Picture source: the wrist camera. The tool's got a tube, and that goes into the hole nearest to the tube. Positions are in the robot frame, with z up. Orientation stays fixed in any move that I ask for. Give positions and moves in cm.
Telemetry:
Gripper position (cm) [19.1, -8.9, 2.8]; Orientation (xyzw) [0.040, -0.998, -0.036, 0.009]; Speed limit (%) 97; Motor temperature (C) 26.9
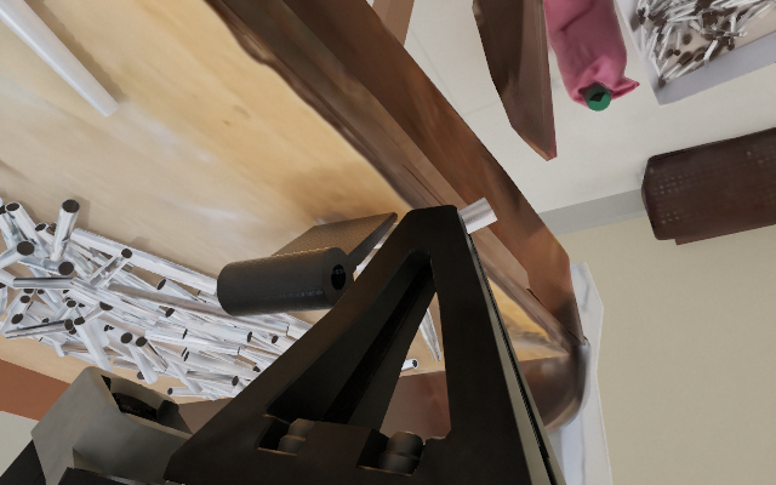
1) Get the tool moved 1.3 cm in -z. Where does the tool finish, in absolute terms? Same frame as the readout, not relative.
[19.1, -8.9, 1.5]
